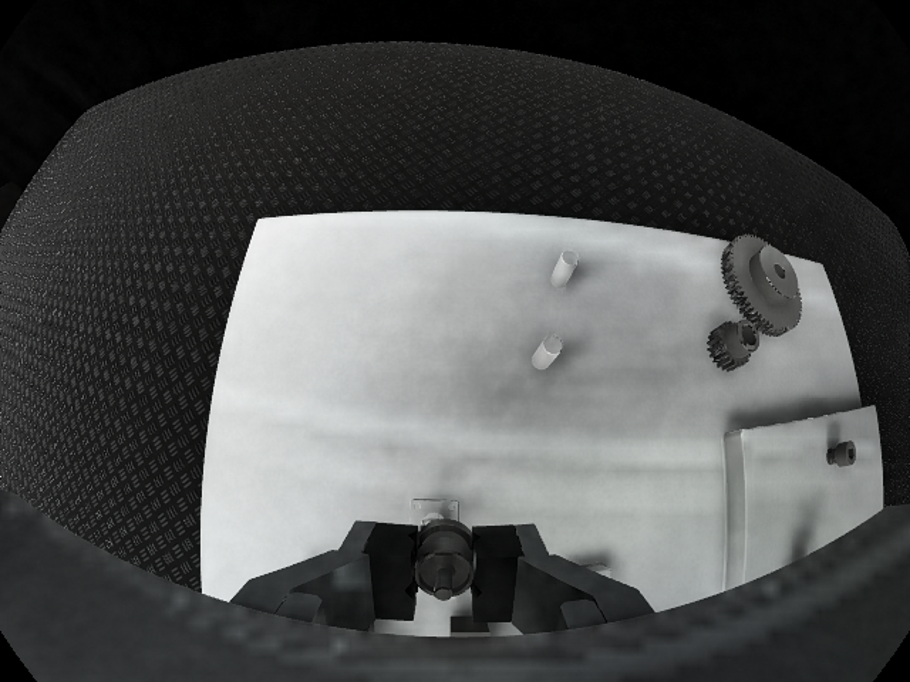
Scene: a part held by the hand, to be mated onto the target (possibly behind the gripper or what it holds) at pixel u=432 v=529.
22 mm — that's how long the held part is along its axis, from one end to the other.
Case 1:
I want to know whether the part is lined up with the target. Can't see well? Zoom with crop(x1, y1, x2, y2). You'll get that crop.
crop(380, 470, 530, 620)
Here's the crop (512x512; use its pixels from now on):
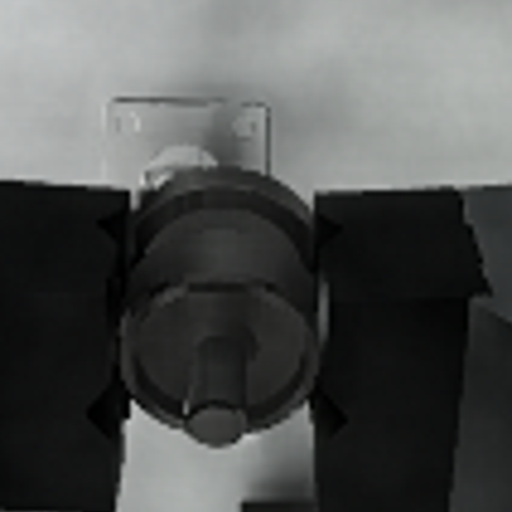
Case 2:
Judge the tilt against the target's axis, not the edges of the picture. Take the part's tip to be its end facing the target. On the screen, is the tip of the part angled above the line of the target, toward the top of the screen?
Yes
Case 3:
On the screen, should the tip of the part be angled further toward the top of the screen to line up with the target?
No
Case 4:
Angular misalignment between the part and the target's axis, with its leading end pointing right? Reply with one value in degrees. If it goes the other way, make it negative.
1
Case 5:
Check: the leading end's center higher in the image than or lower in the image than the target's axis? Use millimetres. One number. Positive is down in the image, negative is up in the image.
-0.4
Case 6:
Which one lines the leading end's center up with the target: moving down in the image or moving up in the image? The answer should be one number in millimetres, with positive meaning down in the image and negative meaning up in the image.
0.4
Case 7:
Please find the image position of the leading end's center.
x=223, y=249
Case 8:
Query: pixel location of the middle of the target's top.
x=178, y=202
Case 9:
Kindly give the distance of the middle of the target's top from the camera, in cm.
12.6 cm
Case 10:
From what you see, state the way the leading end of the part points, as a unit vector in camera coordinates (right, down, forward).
[0.00, 0.02, 1.00]
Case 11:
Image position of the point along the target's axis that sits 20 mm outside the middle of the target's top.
x=168, y=236
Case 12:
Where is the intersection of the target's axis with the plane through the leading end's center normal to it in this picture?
x=162, y=253
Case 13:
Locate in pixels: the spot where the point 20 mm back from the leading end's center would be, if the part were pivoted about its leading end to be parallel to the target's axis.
x=221, y=307
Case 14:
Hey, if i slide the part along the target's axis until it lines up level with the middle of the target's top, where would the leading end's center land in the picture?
x=225, y=199
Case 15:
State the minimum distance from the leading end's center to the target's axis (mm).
4.5 mm
